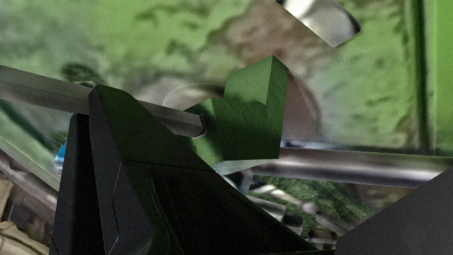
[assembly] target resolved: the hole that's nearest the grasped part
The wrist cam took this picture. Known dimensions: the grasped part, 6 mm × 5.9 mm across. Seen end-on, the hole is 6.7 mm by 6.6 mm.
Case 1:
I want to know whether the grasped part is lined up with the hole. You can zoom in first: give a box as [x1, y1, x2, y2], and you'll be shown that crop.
[130, 60, 230, 160]
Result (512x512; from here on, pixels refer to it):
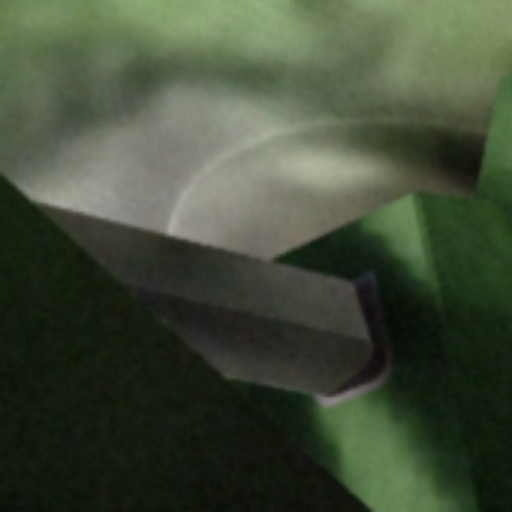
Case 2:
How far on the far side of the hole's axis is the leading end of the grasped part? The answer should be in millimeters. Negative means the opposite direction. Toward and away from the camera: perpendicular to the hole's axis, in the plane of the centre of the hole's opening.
-1.8
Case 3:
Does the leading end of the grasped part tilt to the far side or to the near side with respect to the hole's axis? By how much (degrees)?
near side, 5°
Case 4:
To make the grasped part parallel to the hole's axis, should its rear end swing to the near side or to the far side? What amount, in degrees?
near side, 5°
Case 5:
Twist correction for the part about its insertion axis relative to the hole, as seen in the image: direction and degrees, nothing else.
clockwise 14°
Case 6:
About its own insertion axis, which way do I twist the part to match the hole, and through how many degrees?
Clockwise, through 14 degrees.
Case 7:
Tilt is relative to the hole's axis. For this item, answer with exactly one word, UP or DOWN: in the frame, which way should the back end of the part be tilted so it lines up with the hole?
DOWN
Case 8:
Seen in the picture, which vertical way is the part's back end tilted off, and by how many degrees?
Up, 7°
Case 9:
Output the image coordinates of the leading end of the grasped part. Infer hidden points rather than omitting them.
x=343, y=344
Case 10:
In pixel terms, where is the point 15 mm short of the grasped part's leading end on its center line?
x=168, y=304
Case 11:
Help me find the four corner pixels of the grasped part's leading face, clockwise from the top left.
x=304, y=331, x=361, y=284, x=384, y=358, x=326, y=404
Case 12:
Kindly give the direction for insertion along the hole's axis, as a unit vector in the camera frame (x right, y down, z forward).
[0.63, 0.03, 0.77]
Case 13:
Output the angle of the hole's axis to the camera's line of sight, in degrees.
43°
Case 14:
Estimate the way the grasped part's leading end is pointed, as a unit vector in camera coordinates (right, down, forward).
[0.68, 0.16, 0.71]
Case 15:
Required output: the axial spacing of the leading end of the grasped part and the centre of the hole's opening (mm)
1.9 mm
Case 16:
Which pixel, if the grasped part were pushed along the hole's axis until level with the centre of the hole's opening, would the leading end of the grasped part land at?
x=363, y=345
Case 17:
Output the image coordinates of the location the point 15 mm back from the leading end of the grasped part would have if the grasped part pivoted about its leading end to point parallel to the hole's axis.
x=177, y=336
